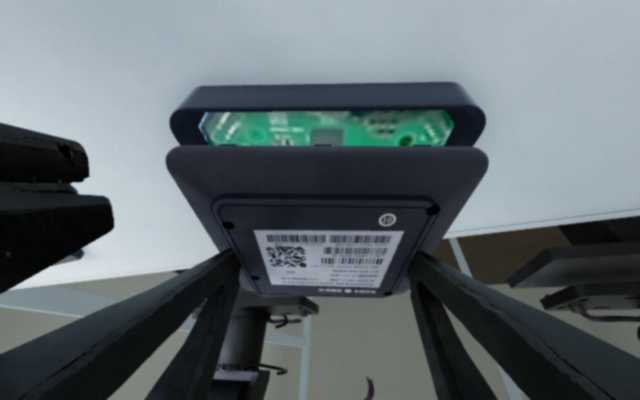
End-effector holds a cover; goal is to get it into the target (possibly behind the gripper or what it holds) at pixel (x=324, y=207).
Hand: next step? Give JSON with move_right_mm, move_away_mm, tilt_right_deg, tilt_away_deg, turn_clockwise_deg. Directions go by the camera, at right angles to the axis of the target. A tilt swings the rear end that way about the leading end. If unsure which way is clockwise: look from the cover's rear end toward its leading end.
{"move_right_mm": 0.1, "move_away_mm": -5.2, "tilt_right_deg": 0, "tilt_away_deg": 9, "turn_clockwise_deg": -1}
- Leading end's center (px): (323, 240)
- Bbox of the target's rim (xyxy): [160, 108, 494, 251]
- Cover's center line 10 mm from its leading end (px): (323, 258)
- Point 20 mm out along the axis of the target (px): (323, 242)
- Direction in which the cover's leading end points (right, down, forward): [0.03, -0.69, 0.72]
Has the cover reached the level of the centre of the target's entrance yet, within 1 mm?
No
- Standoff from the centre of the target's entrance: 16.3 mm
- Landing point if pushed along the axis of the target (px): (324, 213)
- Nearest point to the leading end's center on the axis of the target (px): (323, 235)
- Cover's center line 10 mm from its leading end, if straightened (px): (323, 259)
